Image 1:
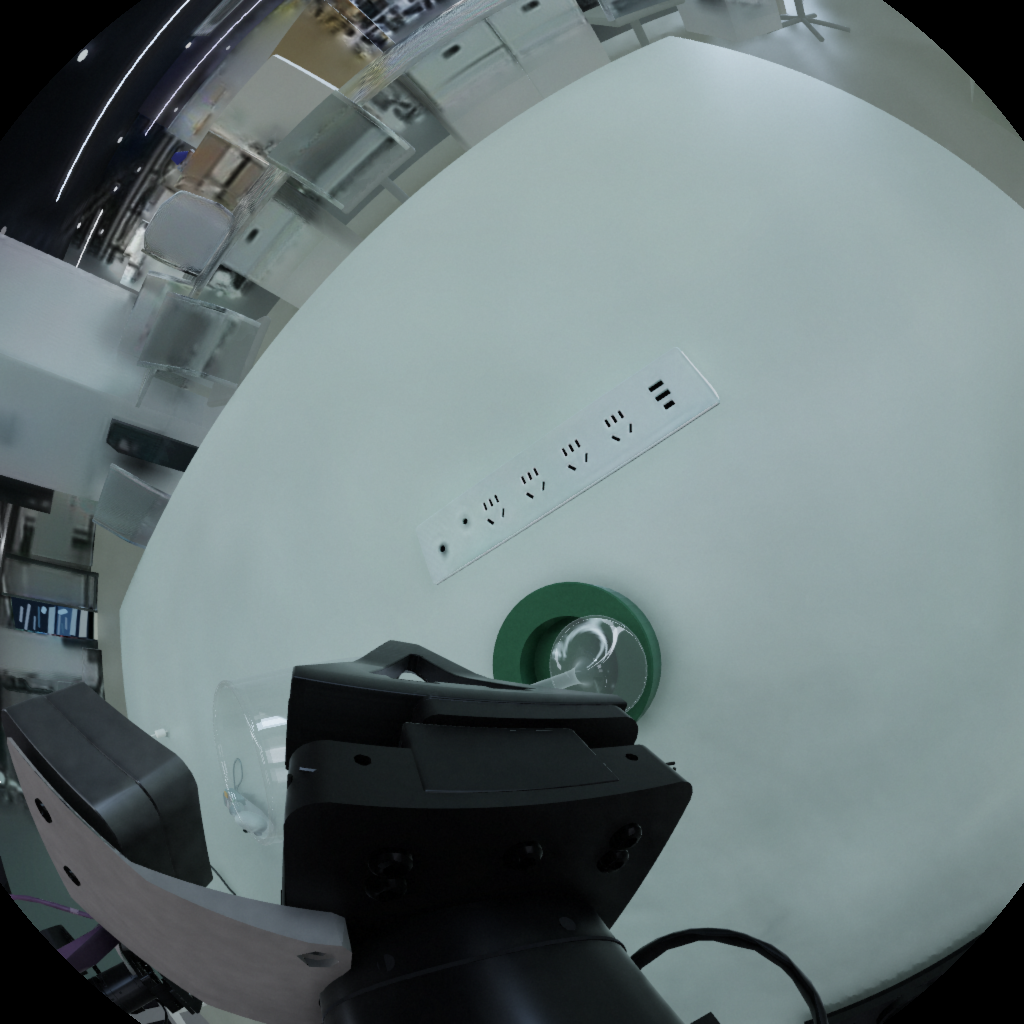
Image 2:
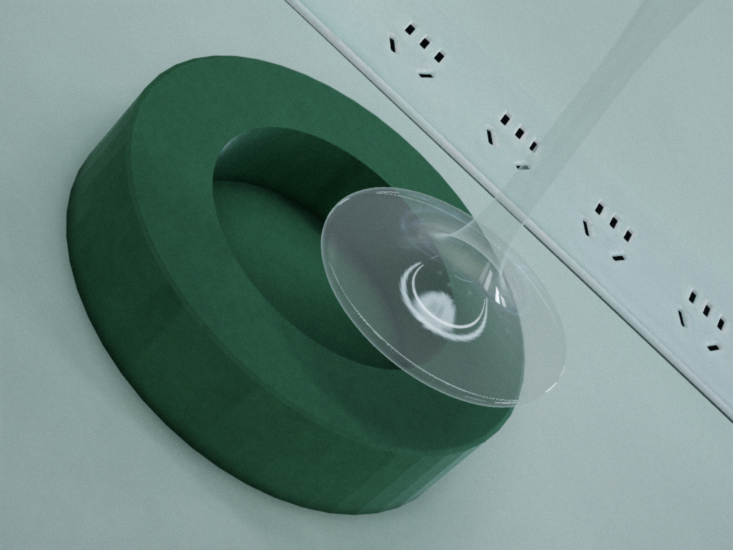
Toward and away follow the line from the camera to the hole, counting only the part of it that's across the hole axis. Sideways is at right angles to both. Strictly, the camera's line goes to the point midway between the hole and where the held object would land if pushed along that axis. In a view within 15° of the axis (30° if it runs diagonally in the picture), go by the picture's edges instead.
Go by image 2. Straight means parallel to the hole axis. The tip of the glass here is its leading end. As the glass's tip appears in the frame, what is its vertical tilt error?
Tip tilted down
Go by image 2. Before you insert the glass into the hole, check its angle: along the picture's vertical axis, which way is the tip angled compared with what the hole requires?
Down
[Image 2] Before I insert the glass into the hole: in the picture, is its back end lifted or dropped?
Lifted
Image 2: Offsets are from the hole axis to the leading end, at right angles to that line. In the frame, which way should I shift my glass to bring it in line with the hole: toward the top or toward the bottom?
top
